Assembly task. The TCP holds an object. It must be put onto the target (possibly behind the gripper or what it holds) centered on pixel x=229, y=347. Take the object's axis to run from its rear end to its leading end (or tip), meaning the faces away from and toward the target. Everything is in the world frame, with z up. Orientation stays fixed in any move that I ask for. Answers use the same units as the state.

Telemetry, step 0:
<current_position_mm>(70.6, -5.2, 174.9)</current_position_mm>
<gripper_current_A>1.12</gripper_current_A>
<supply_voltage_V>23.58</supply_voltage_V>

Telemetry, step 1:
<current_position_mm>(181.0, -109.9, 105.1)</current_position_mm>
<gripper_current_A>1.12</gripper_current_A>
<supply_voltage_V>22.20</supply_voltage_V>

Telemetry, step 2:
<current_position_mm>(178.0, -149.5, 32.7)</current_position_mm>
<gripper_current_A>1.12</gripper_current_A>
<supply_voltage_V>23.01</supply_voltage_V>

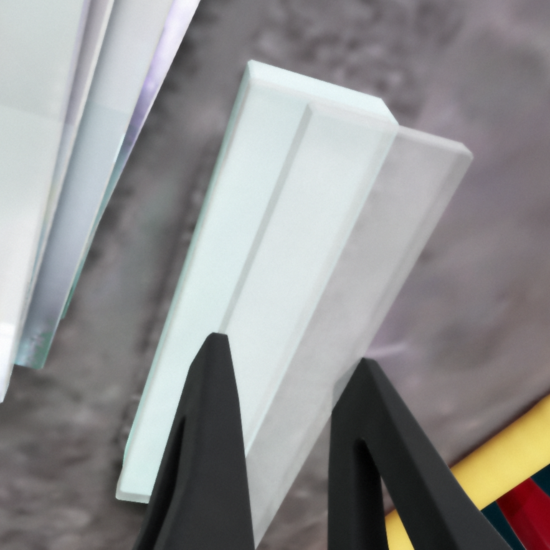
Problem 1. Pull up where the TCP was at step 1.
(181.0, -109.9, 105.1)
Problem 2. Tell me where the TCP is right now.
(178.0, -149.5, 32.7)
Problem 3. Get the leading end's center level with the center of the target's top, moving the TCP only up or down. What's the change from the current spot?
(0.0, 0.0, -10.5)
